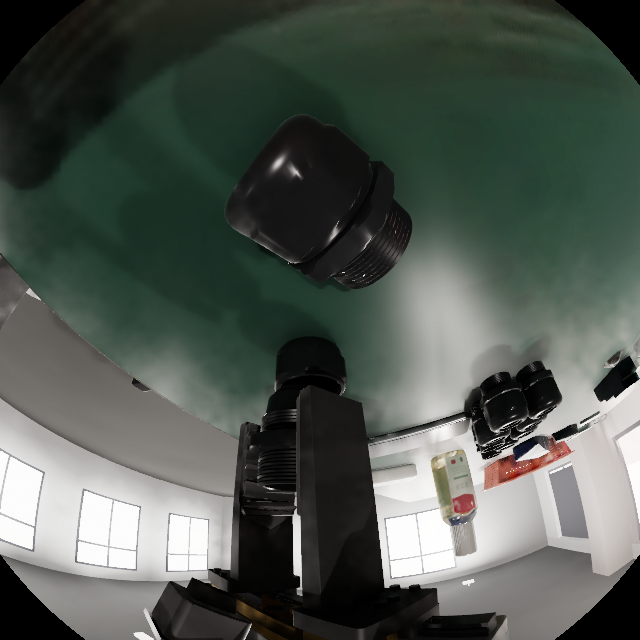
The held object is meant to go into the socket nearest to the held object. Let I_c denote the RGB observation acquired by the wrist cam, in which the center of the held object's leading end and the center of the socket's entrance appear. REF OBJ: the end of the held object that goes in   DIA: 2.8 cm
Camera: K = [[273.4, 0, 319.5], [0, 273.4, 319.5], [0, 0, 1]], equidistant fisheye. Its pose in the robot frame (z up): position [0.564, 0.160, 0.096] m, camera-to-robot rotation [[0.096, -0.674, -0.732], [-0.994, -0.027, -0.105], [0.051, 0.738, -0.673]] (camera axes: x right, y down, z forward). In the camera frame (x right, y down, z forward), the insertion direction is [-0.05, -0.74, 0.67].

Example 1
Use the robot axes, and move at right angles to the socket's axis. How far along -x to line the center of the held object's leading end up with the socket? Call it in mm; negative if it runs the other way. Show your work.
Move right ≈ 6.8 mm, along [0.06, -1.00, 0.00]
Move to the far side ≈ 13.1 mm, along [-1.00, -0.06, 0.00]
x: 6.8 × 0.06 + 13.1 × -1.0 = -12.7 mm
Answer: 12.7
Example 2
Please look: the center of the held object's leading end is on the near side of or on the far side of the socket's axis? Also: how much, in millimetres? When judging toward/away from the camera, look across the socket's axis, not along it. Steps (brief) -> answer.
Leading end at (297, 394), socket at (310, 391)
Gap along the axis ≈ 8.3 mm
Pushed straight in, it lands at (297, 379)
Its miss has a component of 11.9 px to the near side
Scale that way ≈ 0.91 px/mm
Offset = 11.9 / 0.91 = 13.1 mm
Answer: near side, 13.1 mm
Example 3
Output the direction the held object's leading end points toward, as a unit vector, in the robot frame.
[0.00, -0.02, -1.00]
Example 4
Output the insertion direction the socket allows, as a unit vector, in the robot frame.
[0.00, 0.00, -1.00]
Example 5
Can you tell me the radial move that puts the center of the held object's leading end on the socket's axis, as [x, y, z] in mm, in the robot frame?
[-12.7, -7.5, 0.0]
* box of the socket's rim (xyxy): [279, 375, 340, 403]
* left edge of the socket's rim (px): (279, 391)
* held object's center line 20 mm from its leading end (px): (296, 432)
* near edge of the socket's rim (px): (310, 375)
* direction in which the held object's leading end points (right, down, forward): [-0.03, -0.74, 0.67]
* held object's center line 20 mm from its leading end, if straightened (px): (297, 432)
